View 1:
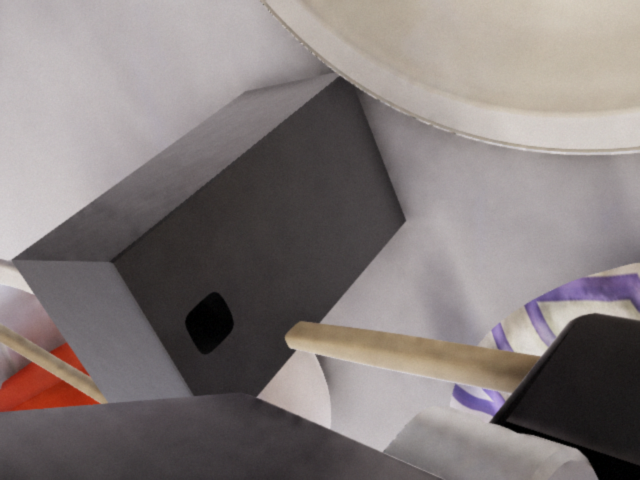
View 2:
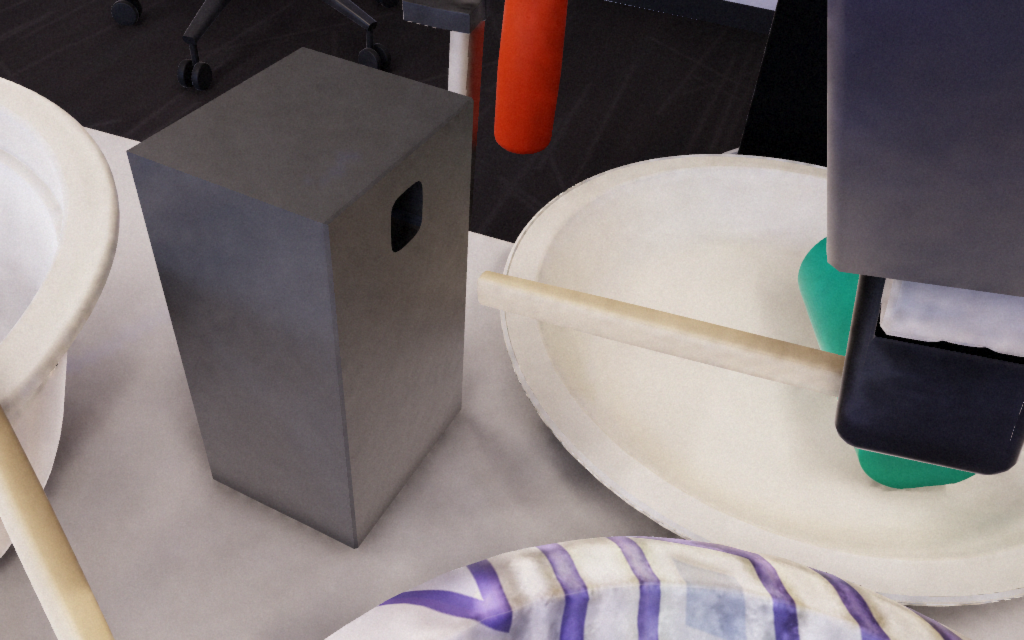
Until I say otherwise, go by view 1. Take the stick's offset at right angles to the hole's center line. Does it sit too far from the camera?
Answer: Yes.
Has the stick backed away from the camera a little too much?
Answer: Yes
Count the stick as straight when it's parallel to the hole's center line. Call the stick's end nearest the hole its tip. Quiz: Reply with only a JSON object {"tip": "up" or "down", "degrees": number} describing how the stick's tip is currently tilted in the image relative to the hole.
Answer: {"tip": "up", "degrees": 2}
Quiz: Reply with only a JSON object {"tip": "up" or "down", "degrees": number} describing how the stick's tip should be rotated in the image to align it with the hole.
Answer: {"tip": "down", "degrees": 2}
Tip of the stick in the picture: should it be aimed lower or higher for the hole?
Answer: lower
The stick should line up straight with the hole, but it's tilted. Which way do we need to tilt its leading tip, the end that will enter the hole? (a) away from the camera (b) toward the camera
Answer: b
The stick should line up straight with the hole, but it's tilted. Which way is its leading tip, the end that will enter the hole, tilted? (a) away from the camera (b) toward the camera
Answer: a
